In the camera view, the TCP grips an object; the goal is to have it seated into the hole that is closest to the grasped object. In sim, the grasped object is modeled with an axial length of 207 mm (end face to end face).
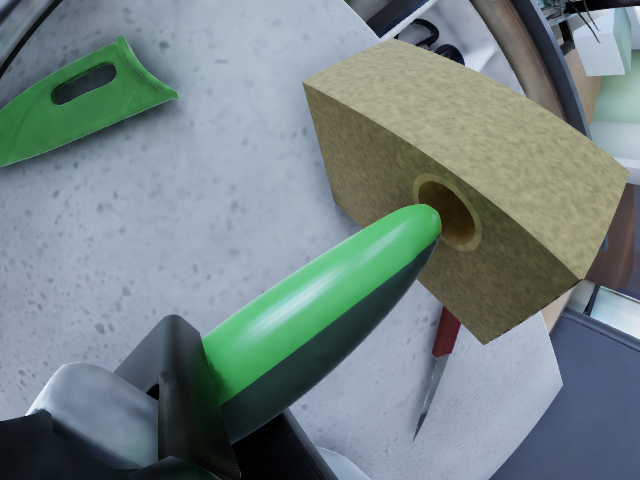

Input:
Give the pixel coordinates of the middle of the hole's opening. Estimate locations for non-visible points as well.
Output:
(445, 214)

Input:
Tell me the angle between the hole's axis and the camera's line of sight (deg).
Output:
59°

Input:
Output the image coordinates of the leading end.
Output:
(434, 212)

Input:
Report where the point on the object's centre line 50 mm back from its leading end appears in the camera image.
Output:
(242, 377)

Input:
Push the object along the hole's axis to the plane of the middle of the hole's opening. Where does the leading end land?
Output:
(439, 207)

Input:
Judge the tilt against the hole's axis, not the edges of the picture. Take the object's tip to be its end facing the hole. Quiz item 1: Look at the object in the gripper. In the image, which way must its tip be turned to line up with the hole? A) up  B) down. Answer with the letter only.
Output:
B

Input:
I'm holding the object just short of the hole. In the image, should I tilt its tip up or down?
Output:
Down
